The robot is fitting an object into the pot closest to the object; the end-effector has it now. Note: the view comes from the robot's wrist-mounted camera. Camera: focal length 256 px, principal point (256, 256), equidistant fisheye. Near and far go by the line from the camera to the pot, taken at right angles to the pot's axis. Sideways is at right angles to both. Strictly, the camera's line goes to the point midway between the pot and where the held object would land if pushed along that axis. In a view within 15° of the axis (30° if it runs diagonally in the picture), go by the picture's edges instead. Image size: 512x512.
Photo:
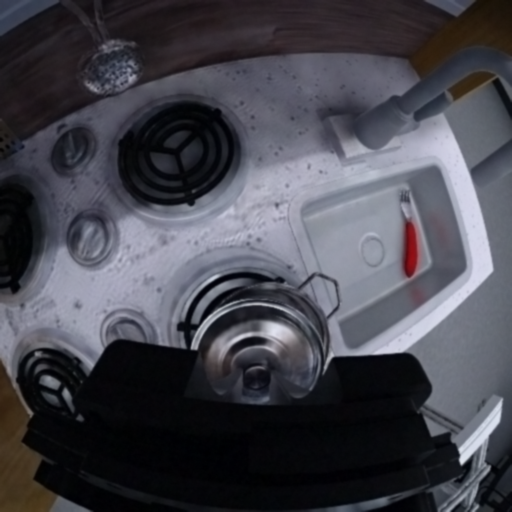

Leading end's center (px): (257, 364)
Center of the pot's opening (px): (268, 351)
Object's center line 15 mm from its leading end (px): (256, 373)
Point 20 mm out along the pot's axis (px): (276, 361)
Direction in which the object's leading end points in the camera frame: [0.02, 0.03, 1.00]
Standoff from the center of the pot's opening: 12 mm
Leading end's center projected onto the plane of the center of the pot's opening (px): (253, 358)
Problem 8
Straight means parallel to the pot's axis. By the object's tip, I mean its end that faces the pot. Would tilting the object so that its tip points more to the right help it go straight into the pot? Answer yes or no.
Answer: no
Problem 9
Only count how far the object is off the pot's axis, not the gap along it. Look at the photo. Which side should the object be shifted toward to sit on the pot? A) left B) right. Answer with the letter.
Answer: B
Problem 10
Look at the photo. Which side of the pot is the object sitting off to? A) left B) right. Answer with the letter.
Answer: A
